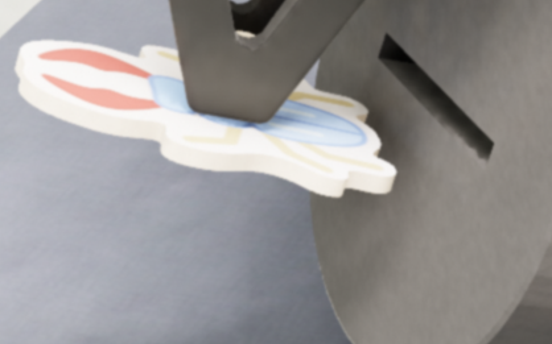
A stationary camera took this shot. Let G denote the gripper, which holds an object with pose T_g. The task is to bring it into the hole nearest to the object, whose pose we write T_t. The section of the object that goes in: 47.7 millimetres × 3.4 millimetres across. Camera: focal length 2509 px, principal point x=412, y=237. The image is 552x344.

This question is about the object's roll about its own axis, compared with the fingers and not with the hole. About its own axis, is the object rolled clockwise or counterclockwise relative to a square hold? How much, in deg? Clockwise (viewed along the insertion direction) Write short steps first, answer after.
Across its leading end, its midline runs from x=376, y=155 to x=381, y=139
Square in the fingers, that would run from x=376, y=155 to x=381, y=139
So it's rolled about 0°
Answer: 0 deg
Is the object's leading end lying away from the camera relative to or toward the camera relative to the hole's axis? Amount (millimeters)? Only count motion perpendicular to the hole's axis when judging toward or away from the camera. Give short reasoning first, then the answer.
Leading end at x=378, y=147, hole at x=433, y=98
Gap along the axis ≈ 4.5 mm
Pushed straight in, it lands at x=400, y=150
Its miss has a component of 24.5 px away from the camera
Scale that way ≈ 2.59 px/mm
Offset = 24.5 / 2.59 = 9.5 mm
Answer: Away, 9.5 mm
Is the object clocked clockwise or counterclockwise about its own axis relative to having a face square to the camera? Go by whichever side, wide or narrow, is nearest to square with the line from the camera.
Clockwise
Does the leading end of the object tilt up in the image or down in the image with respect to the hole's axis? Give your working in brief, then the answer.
Leading end at x=378, y=147
50 mm back along its center line: x=110, y=90
If it were straight, that would be at x=121, y=110
The difference has a component of 16.9 px up in the image
At about 5.77 px/mm, that's 16.9 / 5.77 = 2.9 mm
Its rear end leans asin(2.9 / 50) = 3° that way, so its leading end points down in the image
Answer: Down
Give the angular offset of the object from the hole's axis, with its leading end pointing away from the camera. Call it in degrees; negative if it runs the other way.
-11
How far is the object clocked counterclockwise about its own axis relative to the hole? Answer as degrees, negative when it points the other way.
-1
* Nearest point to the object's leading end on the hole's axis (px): x=411, y=95
